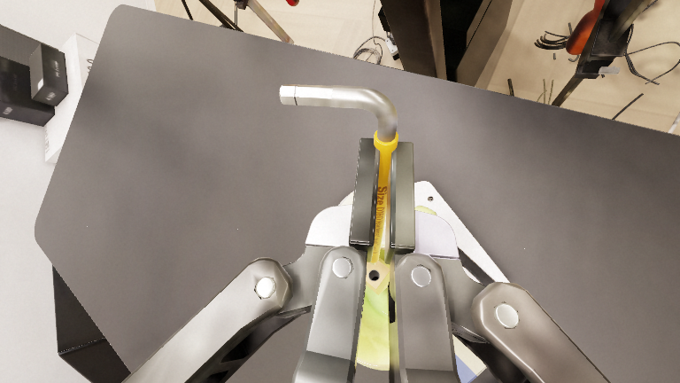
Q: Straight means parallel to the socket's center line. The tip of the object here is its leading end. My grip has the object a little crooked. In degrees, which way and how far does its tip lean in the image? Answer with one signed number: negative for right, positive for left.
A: 6.2°
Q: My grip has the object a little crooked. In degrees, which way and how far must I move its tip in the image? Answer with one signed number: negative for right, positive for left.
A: -6.2°
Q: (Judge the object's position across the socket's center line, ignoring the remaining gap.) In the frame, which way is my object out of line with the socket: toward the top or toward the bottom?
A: top
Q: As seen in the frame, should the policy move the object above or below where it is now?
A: Below
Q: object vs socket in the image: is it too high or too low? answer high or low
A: high
